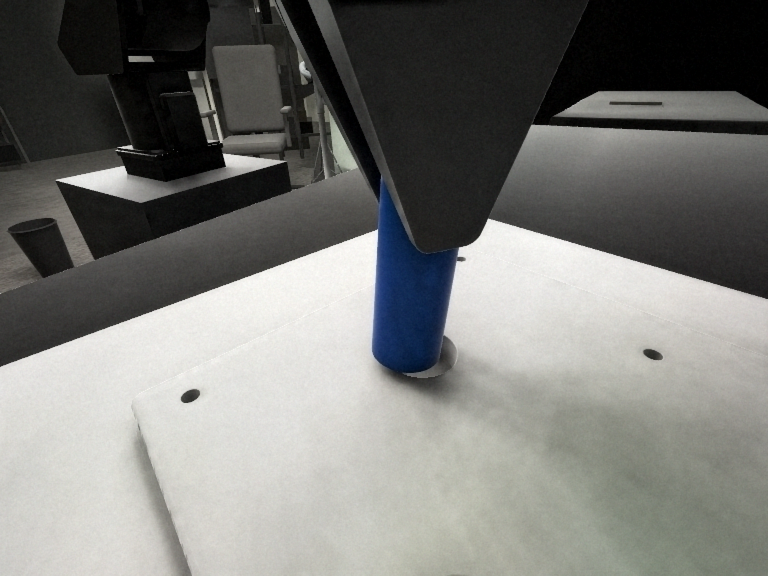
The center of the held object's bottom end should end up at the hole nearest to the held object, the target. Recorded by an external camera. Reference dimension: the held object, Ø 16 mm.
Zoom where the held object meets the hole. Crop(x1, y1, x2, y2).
crop(290, 220, 480, 410)
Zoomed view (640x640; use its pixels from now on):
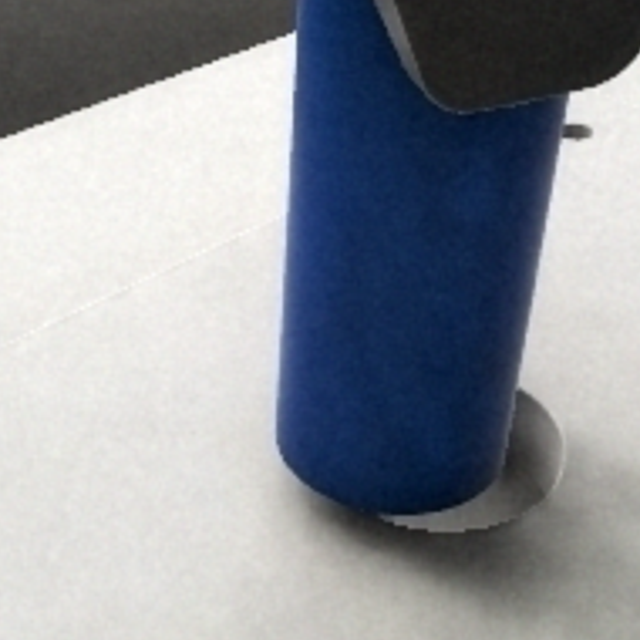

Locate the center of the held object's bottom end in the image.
[389, 439]

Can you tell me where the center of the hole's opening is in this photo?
[439, 440]

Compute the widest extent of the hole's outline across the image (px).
245

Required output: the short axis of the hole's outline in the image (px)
161

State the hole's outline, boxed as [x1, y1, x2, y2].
[319, 366, 564, 528]

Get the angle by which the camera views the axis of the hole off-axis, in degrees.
49

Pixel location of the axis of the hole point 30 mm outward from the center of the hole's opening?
[449, 45]

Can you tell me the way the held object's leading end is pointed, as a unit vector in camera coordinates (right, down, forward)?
[-0.06, 0.86, 0.50]

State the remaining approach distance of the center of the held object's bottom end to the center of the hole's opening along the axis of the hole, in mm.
1.1 mm

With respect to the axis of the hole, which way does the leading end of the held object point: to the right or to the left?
Left

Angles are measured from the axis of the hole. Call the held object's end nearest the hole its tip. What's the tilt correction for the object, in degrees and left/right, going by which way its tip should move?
5° right

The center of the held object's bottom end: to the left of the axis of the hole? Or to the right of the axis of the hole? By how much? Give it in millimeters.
3.5 mm left

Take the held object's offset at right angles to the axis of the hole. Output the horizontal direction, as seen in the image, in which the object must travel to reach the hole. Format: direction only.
right

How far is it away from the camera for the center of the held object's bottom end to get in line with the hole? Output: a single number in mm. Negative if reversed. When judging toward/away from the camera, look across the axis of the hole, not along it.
1.3
